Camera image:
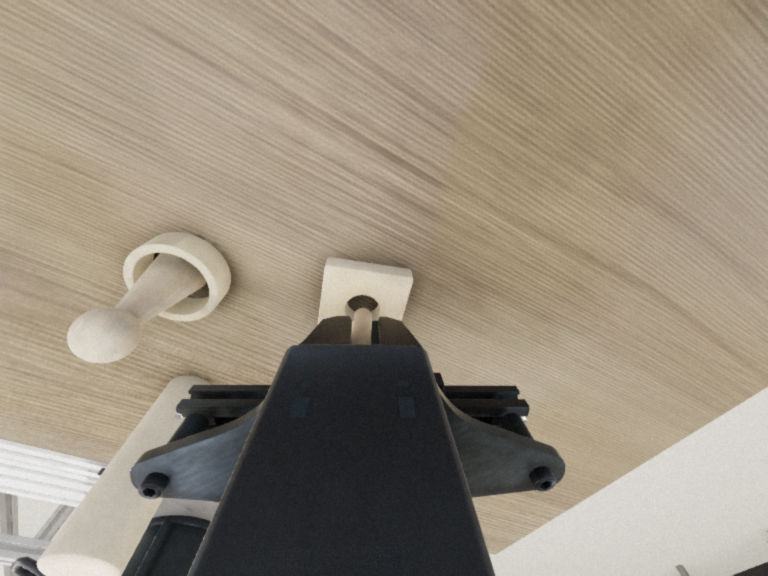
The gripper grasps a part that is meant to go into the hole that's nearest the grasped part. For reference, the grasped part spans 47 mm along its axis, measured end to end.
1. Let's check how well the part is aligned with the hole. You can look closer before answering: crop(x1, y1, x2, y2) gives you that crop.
crop(310, 280, 420, 390)
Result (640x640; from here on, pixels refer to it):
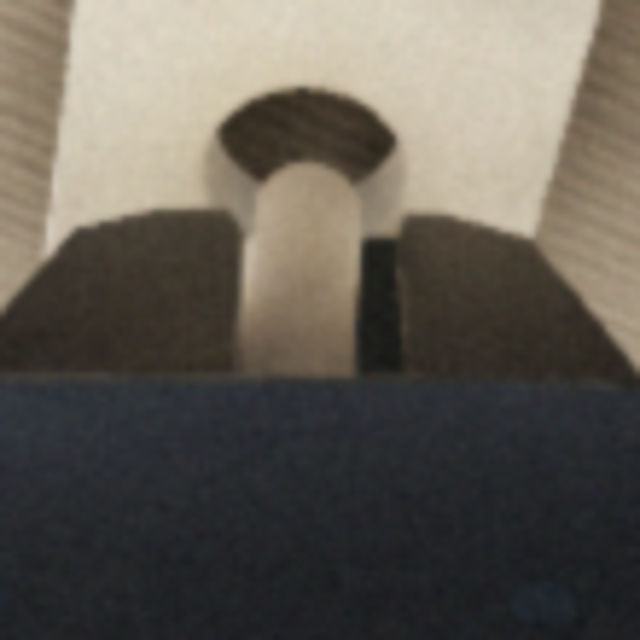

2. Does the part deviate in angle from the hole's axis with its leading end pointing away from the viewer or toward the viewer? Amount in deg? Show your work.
If it were straight, the part would be seen about 35° from end-on
It's seen about 27° from end-on
Its tail end leans 35 - 27 = 8° toward the viewer, so its leading end points away from the viewer
Answer: 8° away

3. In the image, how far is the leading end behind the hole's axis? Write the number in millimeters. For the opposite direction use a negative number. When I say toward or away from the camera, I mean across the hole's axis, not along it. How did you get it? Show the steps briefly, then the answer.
Leading end at [307, 204], hole at [305, 176]
Gap along the axis ≈ 2.0 mm
Pushed straight in, it lands at [308, 191]
Its miss has a component of 15.0 px away from the viewer
Scale that way ≈ 9.36 px/mm
Offset = 15.0 / 9.36 = 1.6 mm
Answer: +1.6
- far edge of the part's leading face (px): [305, 249]
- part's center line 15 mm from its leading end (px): [304, 290]
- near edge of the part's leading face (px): [310, 158]
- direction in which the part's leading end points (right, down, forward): [-0.05, -0.38, 0.93]
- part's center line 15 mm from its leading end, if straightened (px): [302, 312]
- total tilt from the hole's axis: 8°
